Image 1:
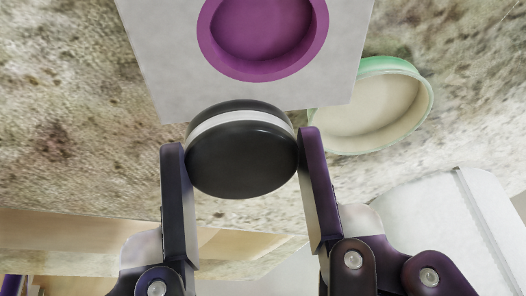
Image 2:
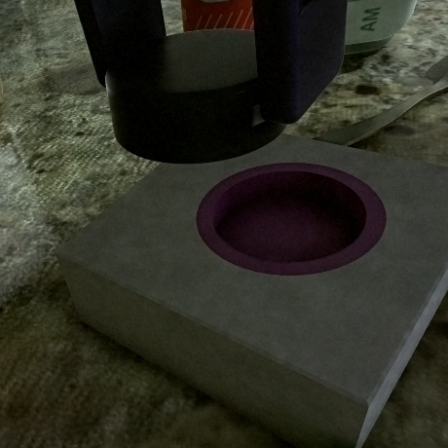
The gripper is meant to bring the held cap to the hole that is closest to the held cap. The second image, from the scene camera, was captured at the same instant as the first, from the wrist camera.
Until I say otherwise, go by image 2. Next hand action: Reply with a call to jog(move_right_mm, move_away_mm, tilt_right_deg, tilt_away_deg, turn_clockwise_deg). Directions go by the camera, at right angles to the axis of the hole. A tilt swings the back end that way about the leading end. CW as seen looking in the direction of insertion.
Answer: jog(21.6, 9.2, -2, -3, 0)
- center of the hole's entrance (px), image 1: [263, 33]
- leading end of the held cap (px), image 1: [239, 138]
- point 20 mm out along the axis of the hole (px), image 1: [270, 68]
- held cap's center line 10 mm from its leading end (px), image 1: [242, 159]
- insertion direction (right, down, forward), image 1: [-0.12, -0.80, 0.59]
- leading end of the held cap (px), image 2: [198, 121]
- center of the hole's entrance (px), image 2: [286, 212]
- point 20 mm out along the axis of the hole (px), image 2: [290, 150]
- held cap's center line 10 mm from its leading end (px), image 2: [197, 78]
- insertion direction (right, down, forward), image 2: [0.19, 0.69, 0.70]
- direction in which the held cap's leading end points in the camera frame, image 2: [0.14, 0.72, 0.68]
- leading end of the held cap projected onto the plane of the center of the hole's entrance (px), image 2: [207, 235]
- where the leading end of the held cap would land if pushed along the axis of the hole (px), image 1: [232, 74]
